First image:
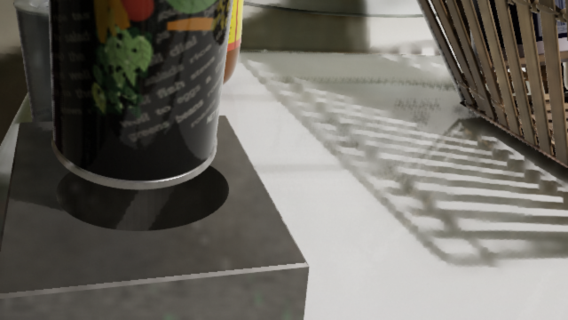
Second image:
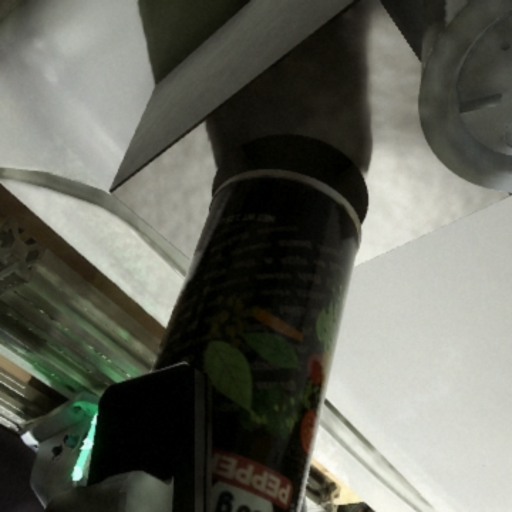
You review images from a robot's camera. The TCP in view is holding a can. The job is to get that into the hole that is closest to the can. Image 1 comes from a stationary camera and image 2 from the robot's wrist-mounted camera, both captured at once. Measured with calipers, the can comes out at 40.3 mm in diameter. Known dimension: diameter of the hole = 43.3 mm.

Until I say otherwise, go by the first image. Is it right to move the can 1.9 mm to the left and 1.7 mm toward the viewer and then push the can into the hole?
Not yet. That move goes the wrong way. Tilt the can's rear end 3 degrees to the left and 10 degrees away from the viewer, pivoting on its leading end. Move the can 1.9 mm to the right and 1.7 mm toward the viewer. Then push it straight in.
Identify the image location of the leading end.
(136, 141)
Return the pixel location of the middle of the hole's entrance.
(144, 187)
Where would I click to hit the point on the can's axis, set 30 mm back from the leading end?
(141, 31)
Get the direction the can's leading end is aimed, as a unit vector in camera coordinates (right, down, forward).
[-0.16, 0.82, 0.55]
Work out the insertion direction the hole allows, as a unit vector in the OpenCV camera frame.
[-0.07, 0.90, 0.42]
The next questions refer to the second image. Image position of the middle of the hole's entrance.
(288, 202)
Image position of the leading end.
(284, 225)
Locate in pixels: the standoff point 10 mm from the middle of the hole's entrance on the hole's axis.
(284, 226)
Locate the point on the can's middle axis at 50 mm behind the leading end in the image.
(235, 395)
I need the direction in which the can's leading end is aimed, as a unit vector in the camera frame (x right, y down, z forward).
[0.27, -0.85, 0.45]
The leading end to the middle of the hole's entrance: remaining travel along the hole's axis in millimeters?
12.0 mm
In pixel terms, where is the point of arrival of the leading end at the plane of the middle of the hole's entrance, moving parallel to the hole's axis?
(289, 195)
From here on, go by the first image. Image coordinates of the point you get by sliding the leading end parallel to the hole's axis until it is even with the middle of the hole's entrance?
(137, 184)
